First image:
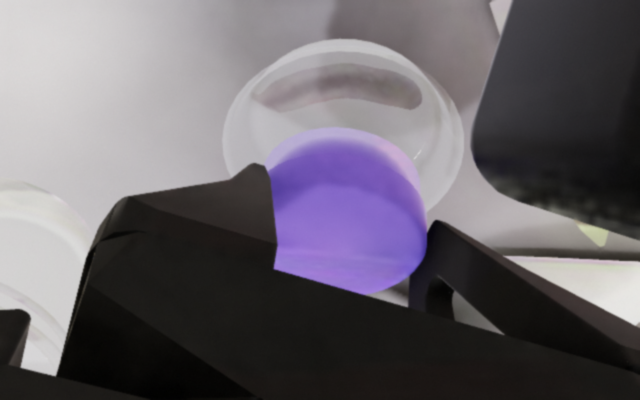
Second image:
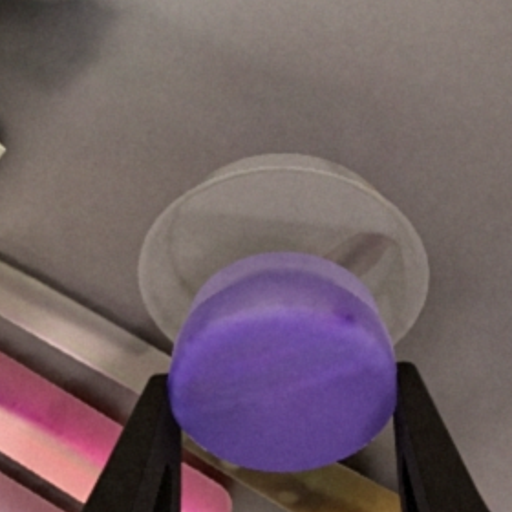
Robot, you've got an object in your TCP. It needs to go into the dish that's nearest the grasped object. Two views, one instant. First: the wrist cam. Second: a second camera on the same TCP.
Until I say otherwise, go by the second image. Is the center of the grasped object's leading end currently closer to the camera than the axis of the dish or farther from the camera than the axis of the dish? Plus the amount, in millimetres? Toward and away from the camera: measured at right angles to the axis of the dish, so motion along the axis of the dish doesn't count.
Closer, 0.3 mm
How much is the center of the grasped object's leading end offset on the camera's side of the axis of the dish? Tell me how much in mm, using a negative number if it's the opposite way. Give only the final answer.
0.3
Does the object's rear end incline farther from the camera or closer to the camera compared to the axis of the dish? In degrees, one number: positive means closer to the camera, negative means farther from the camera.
7
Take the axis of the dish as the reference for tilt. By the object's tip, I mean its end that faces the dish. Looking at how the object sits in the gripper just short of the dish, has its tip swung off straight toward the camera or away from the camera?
Its tip has swung 7° away from the camera.
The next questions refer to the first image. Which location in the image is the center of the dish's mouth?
[342, 151]
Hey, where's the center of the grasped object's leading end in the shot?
[340, 185]
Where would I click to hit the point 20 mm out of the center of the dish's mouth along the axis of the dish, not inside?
[341, 204]
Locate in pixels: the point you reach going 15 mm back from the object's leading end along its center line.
[335, 234]
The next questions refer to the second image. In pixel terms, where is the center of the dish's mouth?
[283, 286]
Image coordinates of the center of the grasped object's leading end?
[283, 331]
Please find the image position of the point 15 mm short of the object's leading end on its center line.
[283, 384]
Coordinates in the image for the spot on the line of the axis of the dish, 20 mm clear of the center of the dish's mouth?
[281, 358]
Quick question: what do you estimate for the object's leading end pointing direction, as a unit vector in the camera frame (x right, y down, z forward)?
[0.00, -0.55, 0.84]
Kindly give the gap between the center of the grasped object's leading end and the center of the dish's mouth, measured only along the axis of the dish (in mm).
13.2 mm
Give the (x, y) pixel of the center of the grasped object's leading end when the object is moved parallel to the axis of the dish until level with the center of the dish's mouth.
[285, 285]
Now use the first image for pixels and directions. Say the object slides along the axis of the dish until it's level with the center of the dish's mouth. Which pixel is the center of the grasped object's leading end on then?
[341, 151]
